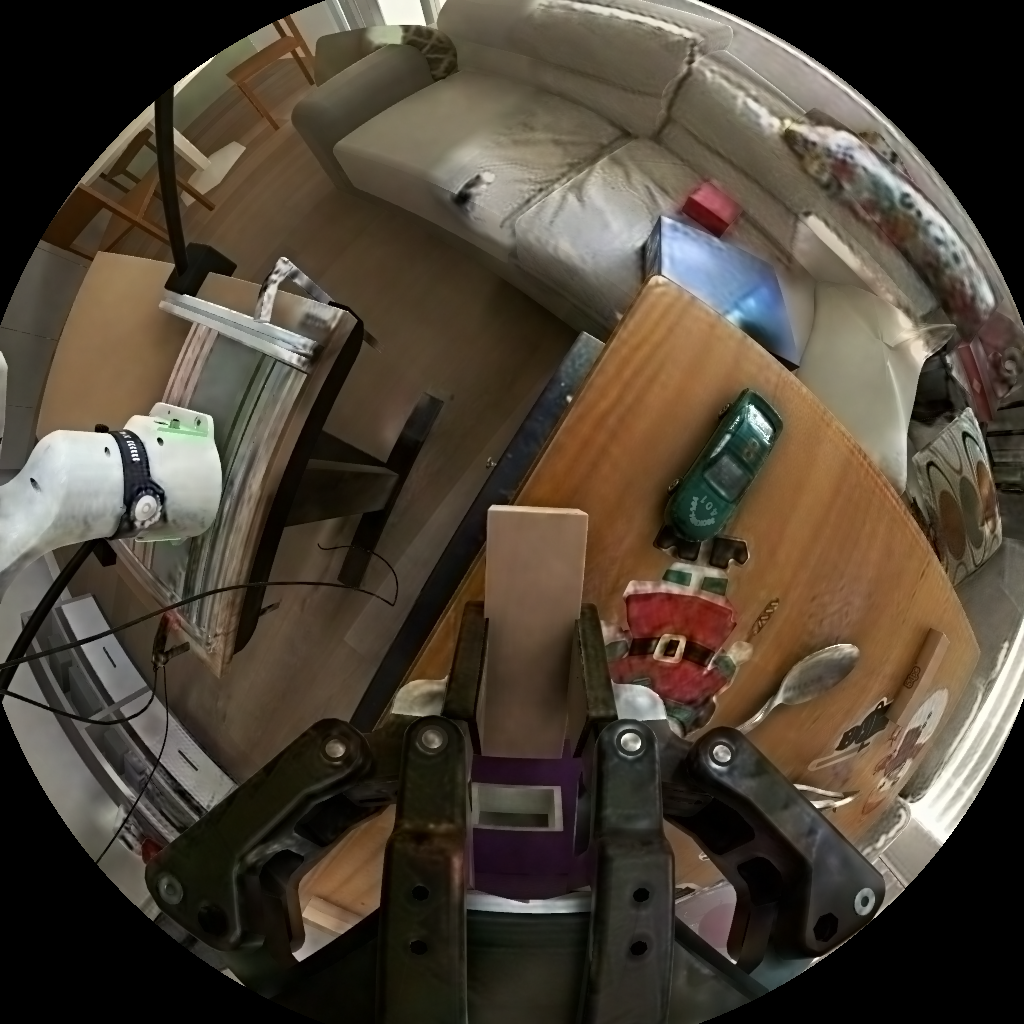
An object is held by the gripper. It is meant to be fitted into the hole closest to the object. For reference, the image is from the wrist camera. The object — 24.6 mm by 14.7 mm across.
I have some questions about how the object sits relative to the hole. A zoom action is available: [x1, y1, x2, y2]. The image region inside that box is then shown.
[230, 390, 720, 880]
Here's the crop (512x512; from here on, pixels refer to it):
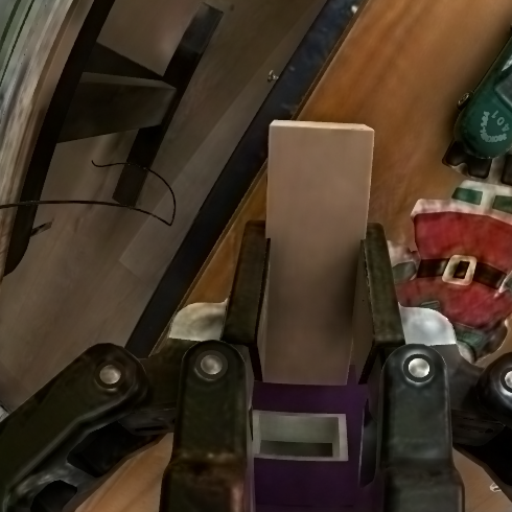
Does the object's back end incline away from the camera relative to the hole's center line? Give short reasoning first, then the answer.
If it were straight, the object would be seen about 39° from end-on
It's seen about 49° from end-on
Its back end leans 49 - 39 = 10° away from the camera, so its leading end points towards the camera
=> Yes
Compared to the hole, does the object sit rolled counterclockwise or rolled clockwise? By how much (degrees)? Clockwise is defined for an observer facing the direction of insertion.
Counterclockwise, 1°
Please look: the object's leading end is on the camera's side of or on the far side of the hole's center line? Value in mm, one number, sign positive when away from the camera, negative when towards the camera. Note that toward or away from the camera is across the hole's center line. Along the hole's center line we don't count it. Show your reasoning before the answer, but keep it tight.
Leading end at (304, 369), hole at (298, 435)
Gap along the axis ≈ 18.0 mm
Pushed straight in, it lands at (301, 400)
Its miss has a component of 35.3 px away from the camera
Scale that way ≈ 2.42 px/mm
Offset = 35.3 / 2.42 = 14.6 mm
=> 14.6
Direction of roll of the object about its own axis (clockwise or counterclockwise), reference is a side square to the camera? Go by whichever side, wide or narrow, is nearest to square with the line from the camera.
Counterclockwise
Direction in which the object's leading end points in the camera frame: [-0.05, 0.99, 0.10]
